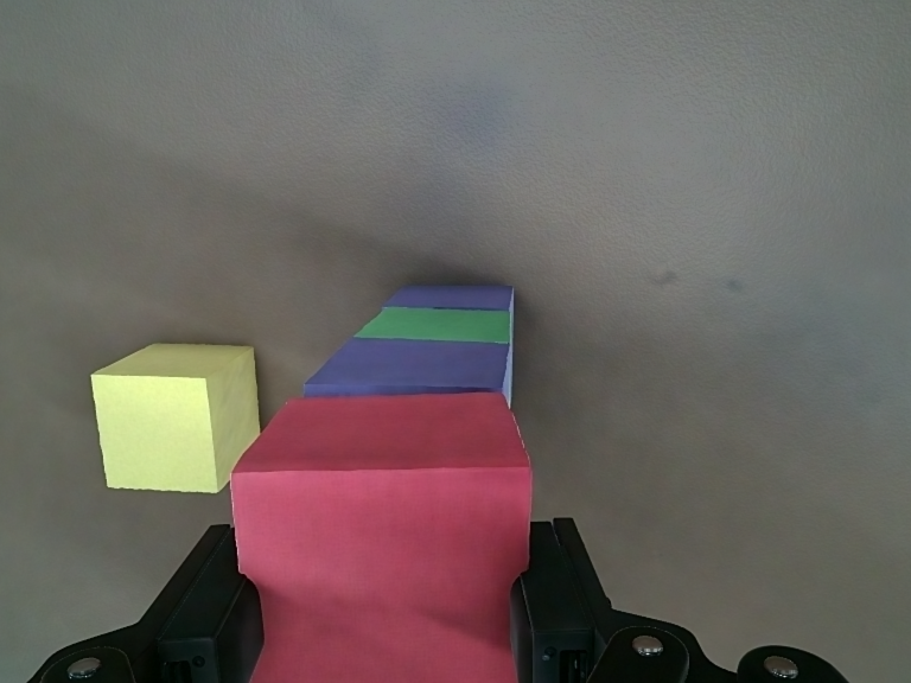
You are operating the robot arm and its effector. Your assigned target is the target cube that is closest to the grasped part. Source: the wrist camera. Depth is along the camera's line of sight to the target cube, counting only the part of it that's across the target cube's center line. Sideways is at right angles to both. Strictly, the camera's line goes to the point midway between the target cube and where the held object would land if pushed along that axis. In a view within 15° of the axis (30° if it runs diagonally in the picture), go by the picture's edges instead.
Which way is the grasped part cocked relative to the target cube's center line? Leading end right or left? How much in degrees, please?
6 degrees left
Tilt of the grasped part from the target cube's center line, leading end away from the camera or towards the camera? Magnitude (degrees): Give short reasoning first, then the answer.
Leading end at (399, 494)
50 mm back along its center line: (388, 587)
If it were straight, that would be at (357, 601)
The difference has a component of 22.4 px towards the camera
At about 3.99 px/mm, that's 22.4 / 3.99 = 5.6 mm
Its tail end leans asin(5.6 / 50) = 6° that way, so its leading end points away from the camera
Answer: 6 degrees away
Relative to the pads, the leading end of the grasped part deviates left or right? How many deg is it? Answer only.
0 degrees
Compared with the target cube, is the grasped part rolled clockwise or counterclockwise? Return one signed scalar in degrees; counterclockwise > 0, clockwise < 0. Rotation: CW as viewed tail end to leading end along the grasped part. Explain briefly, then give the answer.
Across its leading end, its midline runs from (293, 498) to (504, 491)
Matched to the target cube, that would run from (293, 496) to (504, 493)
So it's rolled about 1° counterclockwise
Answer: 1
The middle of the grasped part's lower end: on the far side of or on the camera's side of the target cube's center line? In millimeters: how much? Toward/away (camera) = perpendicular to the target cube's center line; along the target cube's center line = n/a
0.1 mm to the far side
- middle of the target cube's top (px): (403, 481)
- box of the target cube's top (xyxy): [300, 381, 504, 577]
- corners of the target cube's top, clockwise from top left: (300, 381), (504, 387), (501, 577), (312, 566)
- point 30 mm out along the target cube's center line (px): (382, 533)
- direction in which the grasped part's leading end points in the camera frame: [-0.04, -0.18, 0.98]
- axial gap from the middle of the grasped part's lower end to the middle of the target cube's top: 8.1 mm
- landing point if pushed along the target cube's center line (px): (404, 482)
